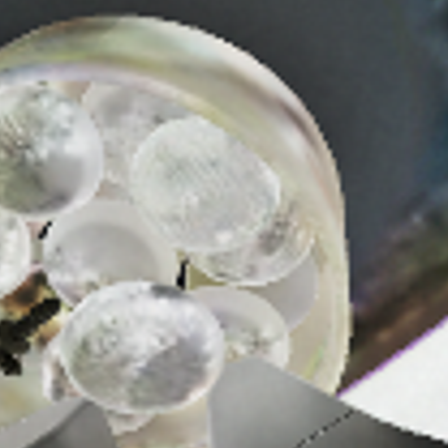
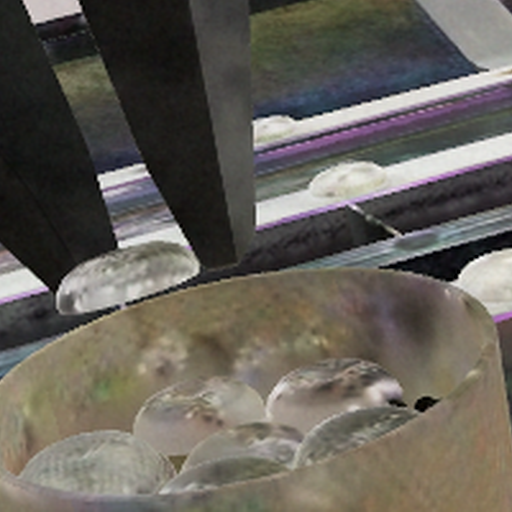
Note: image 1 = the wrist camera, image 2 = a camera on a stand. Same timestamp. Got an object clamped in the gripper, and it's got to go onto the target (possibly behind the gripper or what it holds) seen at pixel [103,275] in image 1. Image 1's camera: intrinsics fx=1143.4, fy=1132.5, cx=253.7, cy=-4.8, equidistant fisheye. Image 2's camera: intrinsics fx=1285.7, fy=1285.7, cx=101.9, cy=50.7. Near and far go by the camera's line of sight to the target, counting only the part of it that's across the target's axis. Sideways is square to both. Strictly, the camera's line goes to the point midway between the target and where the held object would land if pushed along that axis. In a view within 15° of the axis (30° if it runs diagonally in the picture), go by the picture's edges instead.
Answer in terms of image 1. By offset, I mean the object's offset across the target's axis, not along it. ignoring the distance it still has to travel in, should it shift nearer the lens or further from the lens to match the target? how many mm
further from the lens, 5 mm
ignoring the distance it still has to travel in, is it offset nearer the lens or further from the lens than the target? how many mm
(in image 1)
nearer the lens, 5 mm
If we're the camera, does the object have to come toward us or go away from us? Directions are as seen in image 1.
away from us
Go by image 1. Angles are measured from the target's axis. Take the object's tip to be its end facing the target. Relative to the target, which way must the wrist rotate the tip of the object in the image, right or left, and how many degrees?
Right, 11.1 degrees
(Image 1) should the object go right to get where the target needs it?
no
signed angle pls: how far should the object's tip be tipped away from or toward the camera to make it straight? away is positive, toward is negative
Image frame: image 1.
+3.1°
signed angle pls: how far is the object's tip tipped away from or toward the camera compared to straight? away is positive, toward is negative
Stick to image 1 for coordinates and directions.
-3.1°
